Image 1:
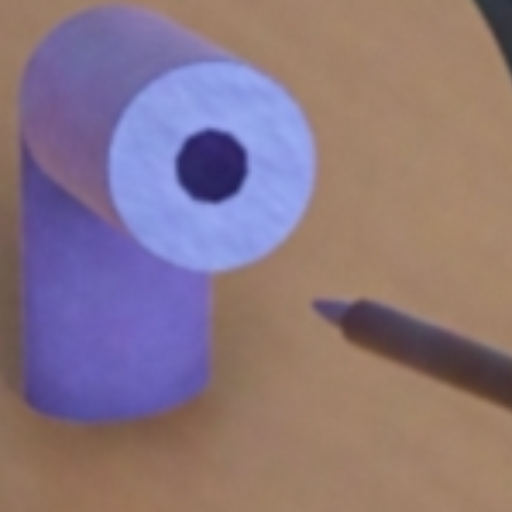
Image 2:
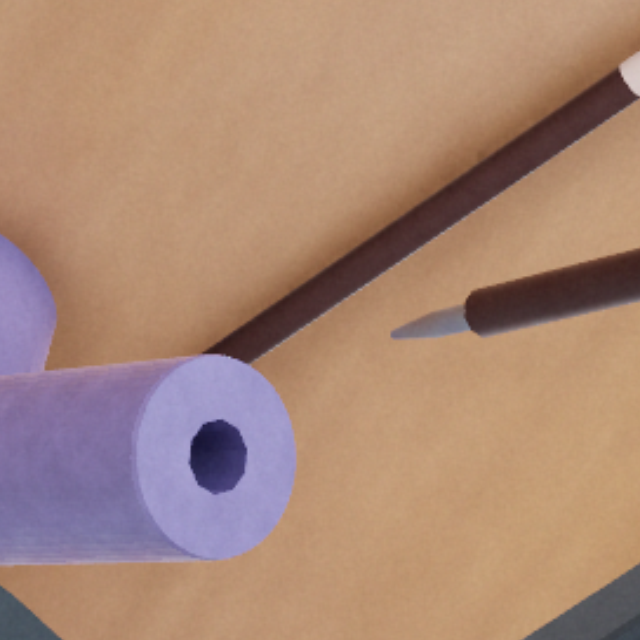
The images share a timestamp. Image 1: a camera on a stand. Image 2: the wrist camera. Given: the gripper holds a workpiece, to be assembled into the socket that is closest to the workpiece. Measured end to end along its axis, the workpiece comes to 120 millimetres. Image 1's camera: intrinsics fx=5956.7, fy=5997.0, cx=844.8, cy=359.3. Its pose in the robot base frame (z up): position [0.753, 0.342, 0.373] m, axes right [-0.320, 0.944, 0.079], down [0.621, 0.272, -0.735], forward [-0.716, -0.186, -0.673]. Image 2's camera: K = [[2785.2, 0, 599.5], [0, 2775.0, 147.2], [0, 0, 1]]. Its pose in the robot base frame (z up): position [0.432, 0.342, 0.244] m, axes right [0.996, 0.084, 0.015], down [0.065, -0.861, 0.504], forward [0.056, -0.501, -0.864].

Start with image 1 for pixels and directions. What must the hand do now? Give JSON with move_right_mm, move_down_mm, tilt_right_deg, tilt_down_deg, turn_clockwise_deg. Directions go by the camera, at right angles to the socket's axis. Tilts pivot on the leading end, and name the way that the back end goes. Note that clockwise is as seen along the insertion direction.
{"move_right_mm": -4.4, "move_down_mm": -8.7, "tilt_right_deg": -7, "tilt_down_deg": 1, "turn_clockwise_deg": 0}
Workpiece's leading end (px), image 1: [313, 303]
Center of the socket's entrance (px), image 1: [211, 166]
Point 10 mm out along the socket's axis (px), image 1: [236, 182]
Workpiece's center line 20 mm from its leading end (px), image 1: [399, 338]
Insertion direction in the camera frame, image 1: [-0.30, -0.16, 0.94]
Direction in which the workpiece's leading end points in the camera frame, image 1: [-0.41, -0.14, 0.90]
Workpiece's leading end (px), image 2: [390, 335]
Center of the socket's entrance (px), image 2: [218, 456]
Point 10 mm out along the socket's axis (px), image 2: [296, 451]
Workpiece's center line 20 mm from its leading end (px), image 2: [550, 296]
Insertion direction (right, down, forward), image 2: [-0.73, 0.12, 0.68]
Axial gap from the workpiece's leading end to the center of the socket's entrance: 17.6 mm
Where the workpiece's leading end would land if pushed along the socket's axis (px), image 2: [250, 350]
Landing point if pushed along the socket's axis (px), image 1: [267, 270]
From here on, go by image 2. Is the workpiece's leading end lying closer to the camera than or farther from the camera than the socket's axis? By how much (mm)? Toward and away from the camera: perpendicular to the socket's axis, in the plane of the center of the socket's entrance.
4.3 mm farther
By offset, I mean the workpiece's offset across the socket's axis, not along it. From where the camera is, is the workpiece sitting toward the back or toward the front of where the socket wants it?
back
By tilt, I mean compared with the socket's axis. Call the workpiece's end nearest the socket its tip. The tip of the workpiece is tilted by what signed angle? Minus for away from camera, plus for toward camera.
-5°
